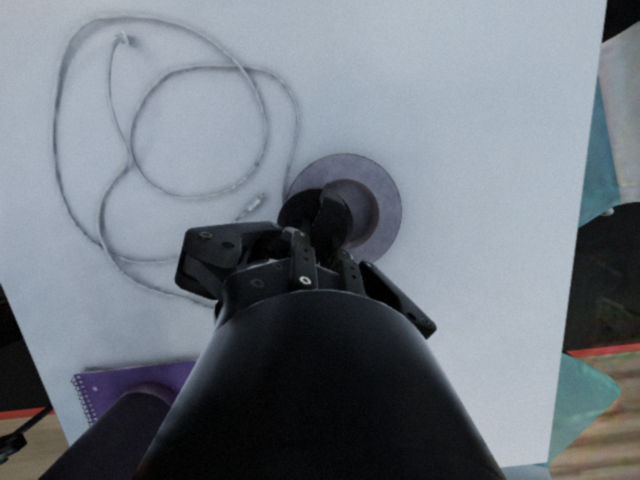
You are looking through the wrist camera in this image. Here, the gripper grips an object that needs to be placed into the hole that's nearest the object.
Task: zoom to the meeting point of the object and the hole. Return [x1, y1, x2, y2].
[210, 140, 450, 380]
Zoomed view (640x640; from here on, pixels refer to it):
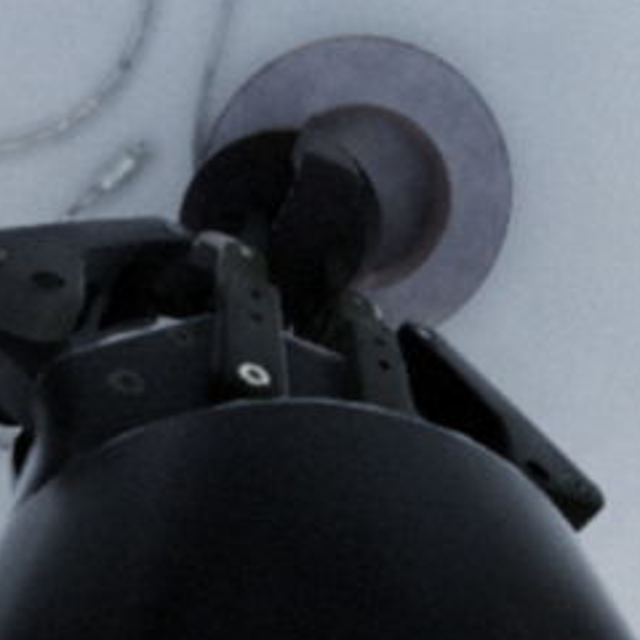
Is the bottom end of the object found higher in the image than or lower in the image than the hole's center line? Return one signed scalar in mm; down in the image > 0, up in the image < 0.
8
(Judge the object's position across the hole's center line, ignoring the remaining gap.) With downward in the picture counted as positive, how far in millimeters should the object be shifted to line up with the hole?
-8 mm
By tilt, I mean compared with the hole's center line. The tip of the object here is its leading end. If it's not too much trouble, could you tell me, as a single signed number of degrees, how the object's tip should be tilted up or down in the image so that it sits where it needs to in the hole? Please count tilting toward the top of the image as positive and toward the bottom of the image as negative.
-11°
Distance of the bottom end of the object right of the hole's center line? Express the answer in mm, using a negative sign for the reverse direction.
-31
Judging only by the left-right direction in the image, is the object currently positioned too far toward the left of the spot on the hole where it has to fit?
Yes
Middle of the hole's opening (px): [355, 202]
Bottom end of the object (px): [280, 222]
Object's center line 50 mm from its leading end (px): [281, 271]
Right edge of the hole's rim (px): [451, 202]
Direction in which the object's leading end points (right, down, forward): [-0.03, -0.38, 0.92]
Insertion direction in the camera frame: [-0.02, -0.19, 0.98]
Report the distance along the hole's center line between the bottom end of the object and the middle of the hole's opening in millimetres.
Can't tell exactly from nearly end-on: roughly 0 to 24 mm. A side view would settle it.
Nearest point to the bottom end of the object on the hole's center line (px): [358, 203]
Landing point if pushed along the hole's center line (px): [280, 220]
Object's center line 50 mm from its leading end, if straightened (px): [280, 241]
